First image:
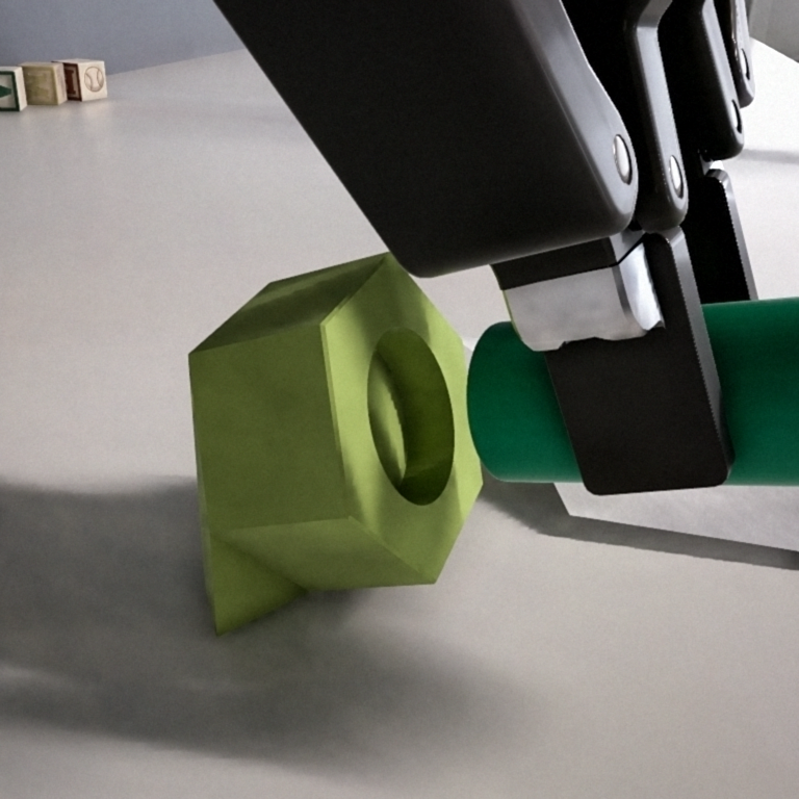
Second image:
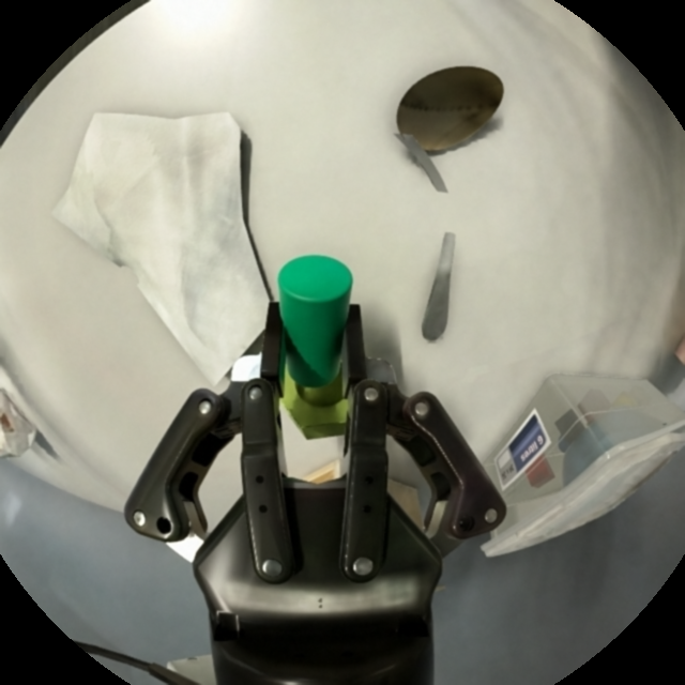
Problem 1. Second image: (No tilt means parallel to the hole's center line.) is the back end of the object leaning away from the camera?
yes
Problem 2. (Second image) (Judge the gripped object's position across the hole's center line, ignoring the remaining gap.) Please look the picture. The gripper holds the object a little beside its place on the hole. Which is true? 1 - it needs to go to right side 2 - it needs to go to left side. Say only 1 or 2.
1
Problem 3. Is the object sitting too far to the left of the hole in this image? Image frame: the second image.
Yes
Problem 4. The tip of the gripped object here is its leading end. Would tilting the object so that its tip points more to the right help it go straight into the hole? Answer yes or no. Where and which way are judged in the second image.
yes
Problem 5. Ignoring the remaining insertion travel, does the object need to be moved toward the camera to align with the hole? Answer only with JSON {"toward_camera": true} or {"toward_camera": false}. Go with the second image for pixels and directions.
{"toward_camera": true}
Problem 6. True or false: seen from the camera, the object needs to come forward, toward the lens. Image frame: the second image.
True
